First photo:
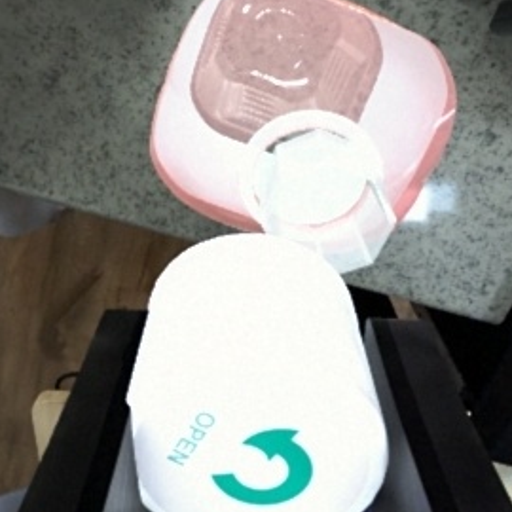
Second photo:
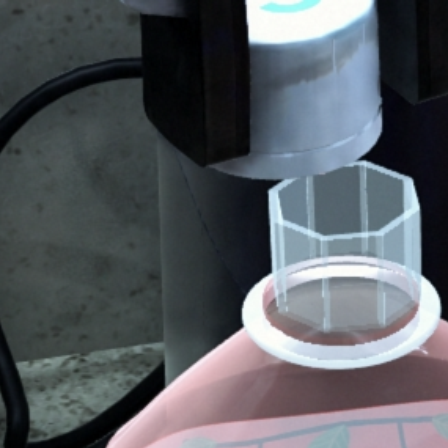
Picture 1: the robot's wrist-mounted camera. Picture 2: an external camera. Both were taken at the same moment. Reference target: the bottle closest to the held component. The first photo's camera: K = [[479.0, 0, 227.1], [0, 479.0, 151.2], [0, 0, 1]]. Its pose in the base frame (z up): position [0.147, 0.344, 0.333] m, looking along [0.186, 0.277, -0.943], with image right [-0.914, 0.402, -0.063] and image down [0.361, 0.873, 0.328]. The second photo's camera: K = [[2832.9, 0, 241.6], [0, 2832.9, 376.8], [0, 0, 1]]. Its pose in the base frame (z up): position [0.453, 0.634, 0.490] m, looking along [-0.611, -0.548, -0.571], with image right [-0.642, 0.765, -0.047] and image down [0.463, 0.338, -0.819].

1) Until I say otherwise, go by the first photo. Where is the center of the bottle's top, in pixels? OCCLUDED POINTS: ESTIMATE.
[327, 221]
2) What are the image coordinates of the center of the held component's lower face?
[250, 320]
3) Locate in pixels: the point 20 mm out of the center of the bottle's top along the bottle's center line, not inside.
[346, 284]
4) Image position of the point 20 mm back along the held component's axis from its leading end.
[248, 438]
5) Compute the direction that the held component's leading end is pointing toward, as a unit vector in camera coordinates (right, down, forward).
[0.06, -0.33, 0.94]
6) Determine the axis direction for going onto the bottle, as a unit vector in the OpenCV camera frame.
[0.06, -0.33, 0.94]
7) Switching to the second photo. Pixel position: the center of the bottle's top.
[344, 199]
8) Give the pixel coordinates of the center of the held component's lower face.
[281, 130]
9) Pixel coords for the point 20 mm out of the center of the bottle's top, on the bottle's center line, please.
[341, 90]
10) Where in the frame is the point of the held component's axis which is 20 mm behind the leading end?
[277, 13]
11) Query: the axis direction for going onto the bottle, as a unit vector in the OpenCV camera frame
[0.05, 0.82, 0.57]
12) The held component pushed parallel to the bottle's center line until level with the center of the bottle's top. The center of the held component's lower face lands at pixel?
[286, 242]
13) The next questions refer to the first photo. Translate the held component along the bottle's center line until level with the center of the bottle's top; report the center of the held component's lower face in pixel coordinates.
[252, 250]
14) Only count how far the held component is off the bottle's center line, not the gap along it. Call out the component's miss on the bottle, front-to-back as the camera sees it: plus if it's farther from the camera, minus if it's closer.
+4.7 mm
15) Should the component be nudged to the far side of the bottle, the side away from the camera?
No
